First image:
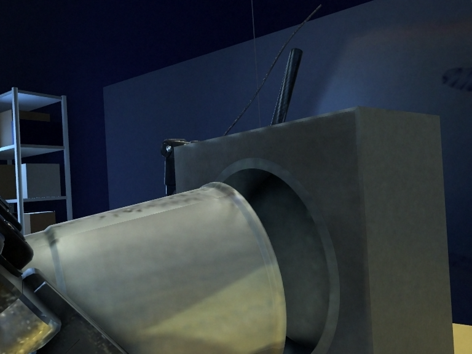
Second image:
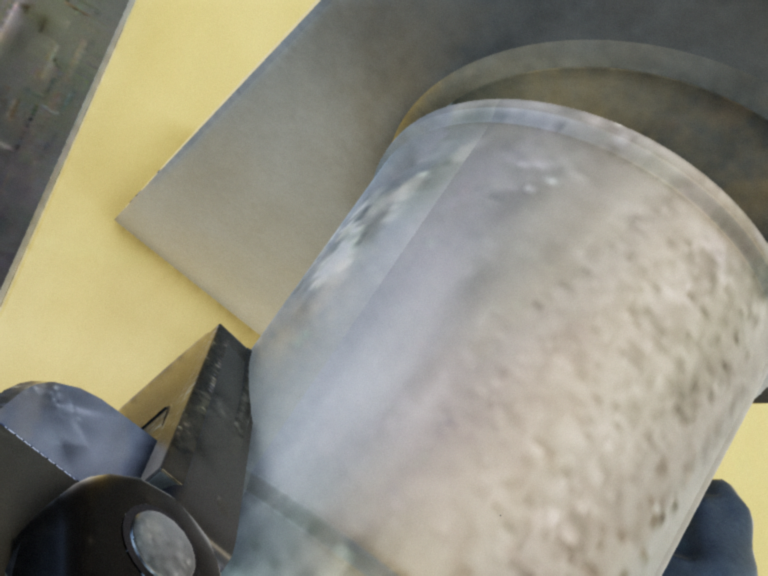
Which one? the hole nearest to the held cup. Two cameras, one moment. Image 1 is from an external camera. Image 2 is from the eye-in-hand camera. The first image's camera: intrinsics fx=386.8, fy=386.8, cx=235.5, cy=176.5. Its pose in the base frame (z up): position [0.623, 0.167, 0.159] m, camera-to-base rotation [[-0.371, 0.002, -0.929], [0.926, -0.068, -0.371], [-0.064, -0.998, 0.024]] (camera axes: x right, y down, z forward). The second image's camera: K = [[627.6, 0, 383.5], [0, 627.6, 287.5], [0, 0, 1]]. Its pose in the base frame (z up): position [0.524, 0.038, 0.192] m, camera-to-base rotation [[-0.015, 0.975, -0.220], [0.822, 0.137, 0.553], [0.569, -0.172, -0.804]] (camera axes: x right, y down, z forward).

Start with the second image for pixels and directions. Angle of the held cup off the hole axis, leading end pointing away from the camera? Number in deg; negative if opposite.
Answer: 1
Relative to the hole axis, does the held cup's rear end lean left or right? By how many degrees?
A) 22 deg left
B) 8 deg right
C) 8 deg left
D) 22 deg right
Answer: C
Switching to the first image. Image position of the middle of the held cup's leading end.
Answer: (229, 277)
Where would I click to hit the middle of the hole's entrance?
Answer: (254, 265)
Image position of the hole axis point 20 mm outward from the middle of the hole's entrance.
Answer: (205, 276)
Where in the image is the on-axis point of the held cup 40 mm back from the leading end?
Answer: (109, 311)
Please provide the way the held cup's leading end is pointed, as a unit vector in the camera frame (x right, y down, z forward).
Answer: [0.86, -0.12, 0.50]
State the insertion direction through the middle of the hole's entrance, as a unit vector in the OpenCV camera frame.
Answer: [0.80, -0.04, 0.60]
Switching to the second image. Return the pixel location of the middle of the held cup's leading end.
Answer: (549, 279)
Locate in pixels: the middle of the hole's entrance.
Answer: (593, 248)
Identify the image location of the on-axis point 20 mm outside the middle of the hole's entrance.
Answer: (554, 348)
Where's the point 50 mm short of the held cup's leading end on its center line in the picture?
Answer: (366, 564)
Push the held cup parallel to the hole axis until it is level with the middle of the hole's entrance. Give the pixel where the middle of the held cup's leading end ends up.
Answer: (566, 239)
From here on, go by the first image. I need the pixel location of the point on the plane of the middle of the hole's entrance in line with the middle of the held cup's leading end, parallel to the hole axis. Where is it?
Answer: (248, 272)
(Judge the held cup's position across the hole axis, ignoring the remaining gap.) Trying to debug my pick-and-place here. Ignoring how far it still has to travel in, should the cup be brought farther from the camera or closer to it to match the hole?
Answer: Closer
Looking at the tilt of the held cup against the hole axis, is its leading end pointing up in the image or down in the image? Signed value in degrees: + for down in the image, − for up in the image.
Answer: -2
